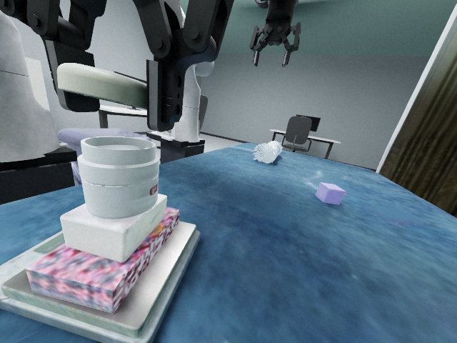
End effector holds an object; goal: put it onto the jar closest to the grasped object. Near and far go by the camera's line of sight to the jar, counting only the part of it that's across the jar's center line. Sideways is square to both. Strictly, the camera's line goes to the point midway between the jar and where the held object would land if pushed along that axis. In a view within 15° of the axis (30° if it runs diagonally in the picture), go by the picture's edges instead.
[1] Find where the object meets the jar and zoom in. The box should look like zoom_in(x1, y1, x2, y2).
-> zoom_in(0, 30, 180, 210)
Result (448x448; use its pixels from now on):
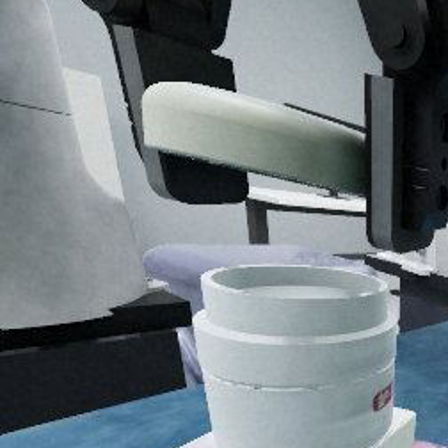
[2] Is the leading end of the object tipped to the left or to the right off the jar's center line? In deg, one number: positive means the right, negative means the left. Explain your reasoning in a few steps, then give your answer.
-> Leading end at [296, 181]
10 mm back along its center line: [297, 141]
If it were straight, that would be at [293, 140]
The difference has a component of 3.9 px to the right
At about 4.78 px/mm, that's 3.9 / 4.78 = 0.8 mm
Its back end leans asin(0.8 / 10) = 5° that way, so its leading end points to the left
So: -5
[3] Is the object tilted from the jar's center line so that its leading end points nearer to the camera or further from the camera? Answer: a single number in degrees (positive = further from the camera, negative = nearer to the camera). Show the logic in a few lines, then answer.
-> If it were straight, the object would be seen about 89° from end-on
It's seen about 91° from end-on
Its back end leans 91 - 89 = 2° further from the camera, so its leading end points nearer to the camera
So: -2
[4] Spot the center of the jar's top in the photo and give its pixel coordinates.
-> [304, 279]
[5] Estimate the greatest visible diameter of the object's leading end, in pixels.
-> 269
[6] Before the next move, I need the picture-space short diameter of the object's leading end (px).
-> 3
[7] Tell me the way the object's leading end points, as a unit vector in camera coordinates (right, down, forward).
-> [-0.21, 0.95, 0.25]
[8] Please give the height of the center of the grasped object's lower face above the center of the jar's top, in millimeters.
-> 26.2
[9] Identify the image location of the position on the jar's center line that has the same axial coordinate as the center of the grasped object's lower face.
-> [298, 182]
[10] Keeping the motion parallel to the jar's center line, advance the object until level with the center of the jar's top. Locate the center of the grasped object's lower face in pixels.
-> [302, 279]
